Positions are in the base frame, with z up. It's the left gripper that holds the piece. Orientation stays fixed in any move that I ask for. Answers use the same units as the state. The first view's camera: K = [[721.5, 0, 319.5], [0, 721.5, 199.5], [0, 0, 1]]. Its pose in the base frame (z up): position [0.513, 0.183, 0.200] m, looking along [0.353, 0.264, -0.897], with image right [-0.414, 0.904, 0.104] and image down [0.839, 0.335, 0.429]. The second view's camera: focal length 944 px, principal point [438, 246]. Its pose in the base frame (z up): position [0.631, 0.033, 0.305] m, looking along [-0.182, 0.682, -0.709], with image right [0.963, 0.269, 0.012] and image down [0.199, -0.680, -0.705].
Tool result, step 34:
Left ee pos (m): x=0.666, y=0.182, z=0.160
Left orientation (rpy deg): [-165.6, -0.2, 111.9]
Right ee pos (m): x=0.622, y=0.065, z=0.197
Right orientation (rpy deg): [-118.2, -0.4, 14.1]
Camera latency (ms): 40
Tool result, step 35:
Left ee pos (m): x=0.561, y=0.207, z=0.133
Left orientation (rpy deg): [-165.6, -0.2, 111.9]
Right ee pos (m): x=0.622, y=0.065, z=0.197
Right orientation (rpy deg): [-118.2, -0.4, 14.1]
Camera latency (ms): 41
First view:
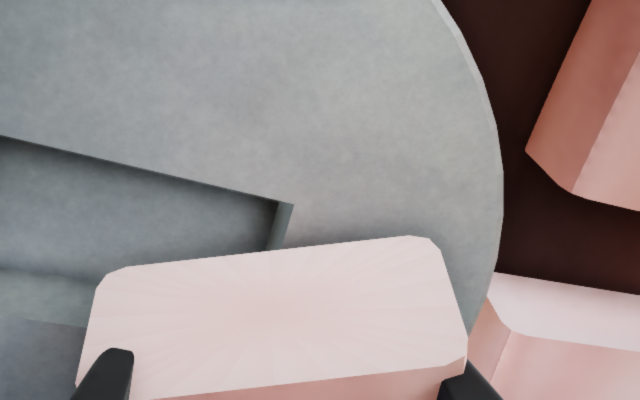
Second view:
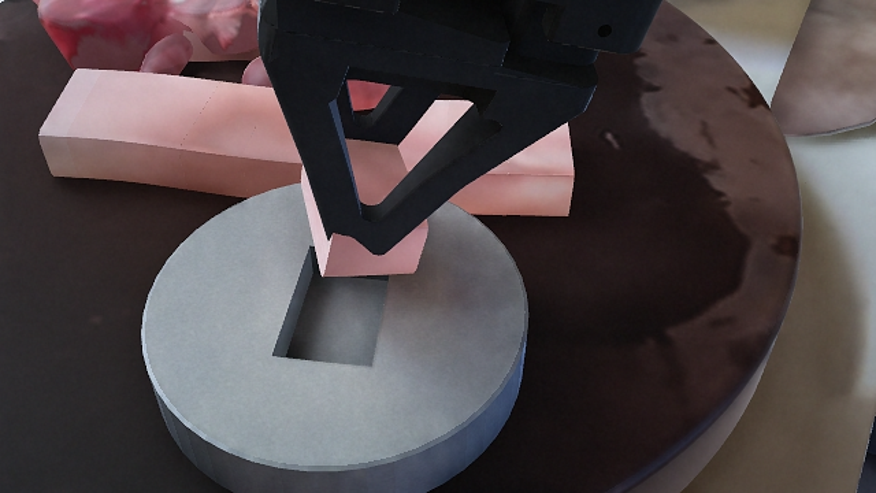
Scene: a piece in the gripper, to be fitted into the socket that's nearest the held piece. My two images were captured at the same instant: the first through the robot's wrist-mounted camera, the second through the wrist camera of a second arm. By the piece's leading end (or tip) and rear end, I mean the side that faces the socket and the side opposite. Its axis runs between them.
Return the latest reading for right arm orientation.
[-118.2, -0.4, 14.1]
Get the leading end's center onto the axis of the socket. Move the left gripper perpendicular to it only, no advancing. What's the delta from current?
x=0.002, y=-0.021, z=0.000
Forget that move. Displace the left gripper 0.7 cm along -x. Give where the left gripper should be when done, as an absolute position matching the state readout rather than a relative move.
x=0.554, y=0.207, z=0.133
